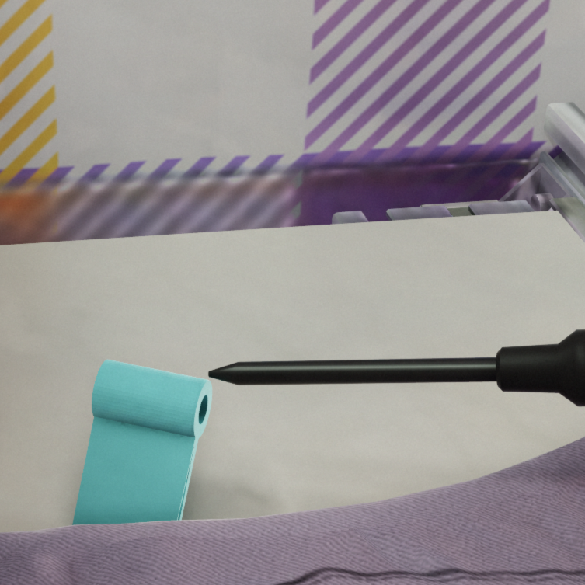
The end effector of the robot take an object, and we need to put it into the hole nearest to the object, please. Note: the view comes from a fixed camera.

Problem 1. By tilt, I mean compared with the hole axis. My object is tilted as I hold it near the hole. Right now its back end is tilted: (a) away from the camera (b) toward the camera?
b
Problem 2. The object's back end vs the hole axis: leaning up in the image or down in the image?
Up
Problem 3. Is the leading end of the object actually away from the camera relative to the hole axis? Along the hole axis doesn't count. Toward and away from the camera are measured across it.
No
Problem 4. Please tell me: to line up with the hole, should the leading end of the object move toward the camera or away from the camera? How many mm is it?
Away, 2.5 mm
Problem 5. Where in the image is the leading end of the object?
(209, 374)
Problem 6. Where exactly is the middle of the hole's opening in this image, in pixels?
(203, 409)
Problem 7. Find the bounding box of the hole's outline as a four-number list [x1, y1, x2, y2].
[198, 394, 207, 424]
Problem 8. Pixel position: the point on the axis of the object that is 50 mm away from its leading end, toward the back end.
(427, 370)
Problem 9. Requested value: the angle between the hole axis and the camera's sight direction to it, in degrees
76°
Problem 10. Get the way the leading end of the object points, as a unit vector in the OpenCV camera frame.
[-0.96, 0.02, 0.27]
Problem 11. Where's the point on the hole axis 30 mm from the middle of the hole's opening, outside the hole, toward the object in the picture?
(330, 436)
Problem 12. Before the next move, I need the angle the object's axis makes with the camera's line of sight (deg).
73°
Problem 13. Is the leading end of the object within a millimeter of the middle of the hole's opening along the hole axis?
Yes
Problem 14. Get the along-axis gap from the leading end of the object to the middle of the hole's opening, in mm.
0.3 mm
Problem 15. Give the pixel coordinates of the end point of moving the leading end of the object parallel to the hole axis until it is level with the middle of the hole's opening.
(207, 373)
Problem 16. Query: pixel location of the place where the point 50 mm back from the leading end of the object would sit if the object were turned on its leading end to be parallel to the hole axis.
(425, 417)
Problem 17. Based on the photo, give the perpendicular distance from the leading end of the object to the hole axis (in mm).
8.5 mm
